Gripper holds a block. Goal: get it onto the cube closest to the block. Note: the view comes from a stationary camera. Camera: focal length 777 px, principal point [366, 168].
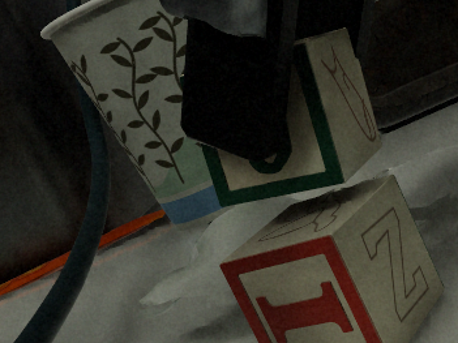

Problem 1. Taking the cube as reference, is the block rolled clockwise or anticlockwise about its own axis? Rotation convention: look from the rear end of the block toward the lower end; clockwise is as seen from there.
Anticlockwise

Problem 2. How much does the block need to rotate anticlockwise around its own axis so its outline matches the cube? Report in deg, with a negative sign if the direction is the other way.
-11

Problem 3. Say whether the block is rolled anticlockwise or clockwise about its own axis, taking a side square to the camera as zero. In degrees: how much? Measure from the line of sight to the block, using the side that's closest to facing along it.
Clockwise, 24 degrees

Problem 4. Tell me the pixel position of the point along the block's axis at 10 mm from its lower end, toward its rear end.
[293, 134]

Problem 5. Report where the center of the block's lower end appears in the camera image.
[305, 176]

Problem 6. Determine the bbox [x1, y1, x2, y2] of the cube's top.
[216, 172, 395, 264]

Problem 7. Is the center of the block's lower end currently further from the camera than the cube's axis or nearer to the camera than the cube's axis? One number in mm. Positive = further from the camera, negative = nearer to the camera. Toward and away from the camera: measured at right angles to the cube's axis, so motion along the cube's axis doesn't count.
13

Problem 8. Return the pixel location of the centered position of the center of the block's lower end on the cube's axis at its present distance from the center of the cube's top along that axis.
[296, 192]

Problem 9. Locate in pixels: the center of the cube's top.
[308, 217]

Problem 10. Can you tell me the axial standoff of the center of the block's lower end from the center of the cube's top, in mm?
6 mm

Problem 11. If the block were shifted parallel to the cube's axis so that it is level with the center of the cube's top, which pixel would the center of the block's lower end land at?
[316, 198]

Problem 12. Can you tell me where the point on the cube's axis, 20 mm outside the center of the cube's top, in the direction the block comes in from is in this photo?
[267, 132]

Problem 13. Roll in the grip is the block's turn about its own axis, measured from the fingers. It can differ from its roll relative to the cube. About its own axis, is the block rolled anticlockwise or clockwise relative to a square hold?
Anticlockwise

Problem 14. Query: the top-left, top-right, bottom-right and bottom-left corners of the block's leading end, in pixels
[220, 208], [274, 169], [383, 146], [345, 184]

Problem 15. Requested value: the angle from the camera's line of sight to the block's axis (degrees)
79 degrees

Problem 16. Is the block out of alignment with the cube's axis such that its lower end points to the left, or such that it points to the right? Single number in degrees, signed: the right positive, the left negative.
-9

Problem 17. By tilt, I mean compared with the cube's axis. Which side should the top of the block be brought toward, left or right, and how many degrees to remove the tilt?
Left, 9°

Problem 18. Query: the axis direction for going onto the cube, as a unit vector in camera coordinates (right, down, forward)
[0.41, 0.89, 0.20]
